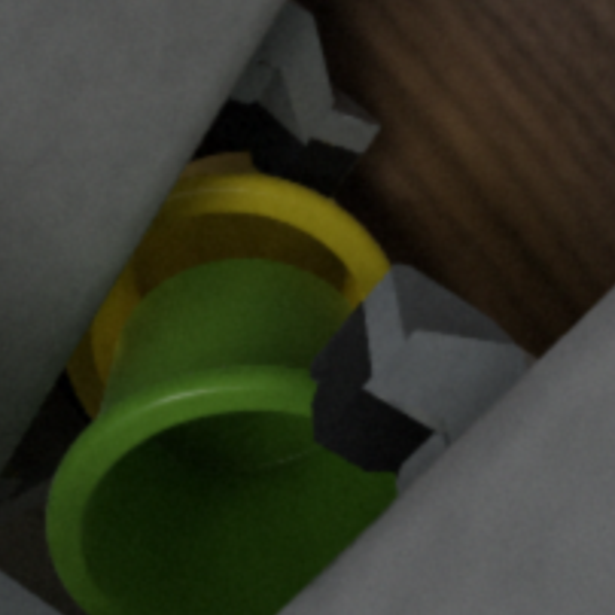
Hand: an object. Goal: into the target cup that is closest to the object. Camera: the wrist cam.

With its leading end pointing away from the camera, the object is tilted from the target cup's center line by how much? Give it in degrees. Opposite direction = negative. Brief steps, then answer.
Leading end at [242, 370]
30 mm back along its center line: [249, 504]
If it were straight, that would be at [234, 481]
The difference has a component of 23.0 px further from the camera
At about 6.39 px/mm, that's 23.0 / 6.39 = 3.6 mm
Its rear end leans asin(3.6 / 30) = 7° that way, so its leading end points nearer to the camera
Final answer: -7
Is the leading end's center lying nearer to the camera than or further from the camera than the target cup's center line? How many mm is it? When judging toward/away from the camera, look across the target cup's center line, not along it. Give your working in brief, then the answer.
Leading end at [242, 370], target cup at [231, 348]
Gap along the axis ≈ 5.1 mm
Pushed straight in, it lands at [243, 354]
Its miss has a component of 5.4 px further from the camera
Scale that way ≈ 5.62 px/mm
Offset = 5.4 / 5.62 = 1.0 mm
Final answer: further, 1.0 mm
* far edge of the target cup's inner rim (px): [222, 465]
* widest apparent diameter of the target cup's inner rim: 281 px
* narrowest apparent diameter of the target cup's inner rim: 251 px
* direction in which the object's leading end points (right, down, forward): [-0.01, -0.60, 0.80]
